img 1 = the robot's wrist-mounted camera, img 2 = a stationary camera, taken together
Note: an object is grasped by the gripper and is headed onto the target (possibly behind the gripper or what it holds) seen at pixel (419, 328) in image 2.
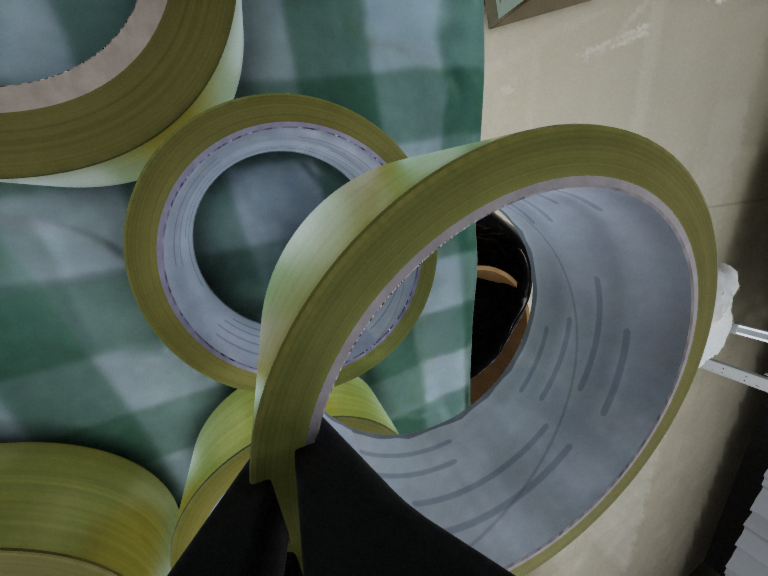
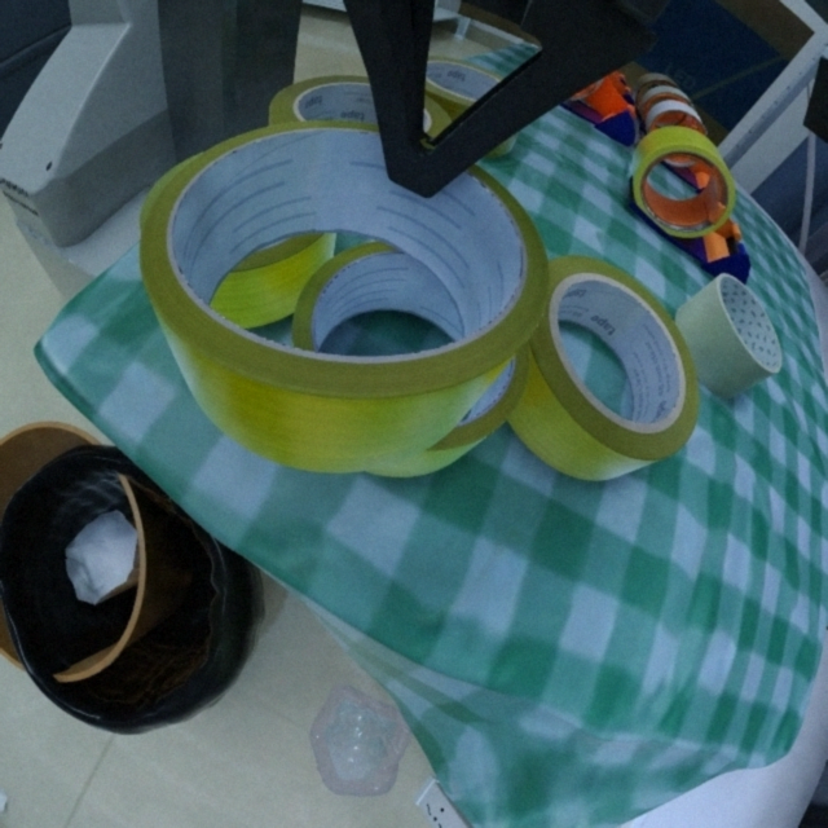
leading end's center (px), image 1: [428, 325]
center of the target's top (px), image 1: [311, 263]
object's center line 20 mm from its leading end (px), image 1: [469, 360]
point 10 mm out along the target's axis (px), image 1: [318, 270]
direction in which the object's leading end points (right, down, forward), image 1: [-0.34, -0.30, 0.89]
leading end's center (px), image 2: [336, 319]
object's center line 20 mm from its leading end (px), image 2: [343, 271]
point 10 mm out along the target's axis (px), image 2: [426, 313]
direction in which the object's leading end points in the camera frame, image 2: [-0.24, 0.41, 0.88]
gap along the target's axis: 21 mm
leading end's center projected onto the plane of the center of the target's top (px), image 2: [331, 355]
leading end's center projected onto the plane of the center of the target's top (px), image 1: [397, 303]
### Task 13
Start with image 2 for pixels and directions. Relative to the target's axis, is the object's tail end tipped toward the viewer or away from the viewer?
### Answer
away
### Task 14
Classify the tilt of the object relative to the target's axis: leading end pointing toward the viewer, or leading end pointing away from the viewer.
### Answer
toward
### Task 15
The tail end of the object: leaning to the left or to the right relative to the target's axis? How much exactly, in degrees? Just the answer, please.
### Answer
left, 0.8 deg
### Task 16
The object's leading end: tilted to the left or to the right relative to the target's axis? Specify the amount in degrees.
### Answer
right, 0.8 deg
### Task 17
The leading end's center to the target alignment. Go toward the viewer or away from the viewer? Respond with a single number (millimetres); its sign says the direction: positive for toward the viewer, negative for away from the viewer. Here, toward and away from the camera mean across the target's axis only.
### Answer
-21
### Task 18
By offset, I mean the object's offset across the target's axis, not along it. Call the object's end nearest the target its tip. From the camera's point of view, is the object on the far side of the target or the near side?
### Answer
The near side
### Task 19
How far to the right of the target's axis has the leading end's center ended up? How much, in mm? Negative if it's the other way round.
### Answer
-26
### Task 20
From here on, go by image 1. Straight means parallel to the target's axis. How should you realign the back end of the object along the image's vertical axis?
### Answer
Tilt it up
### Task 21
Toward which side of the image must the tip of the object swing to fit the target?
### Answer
Left
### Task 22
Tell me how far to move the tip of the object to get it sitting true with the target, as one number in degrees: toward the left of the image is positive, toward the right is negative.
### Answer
3.1°
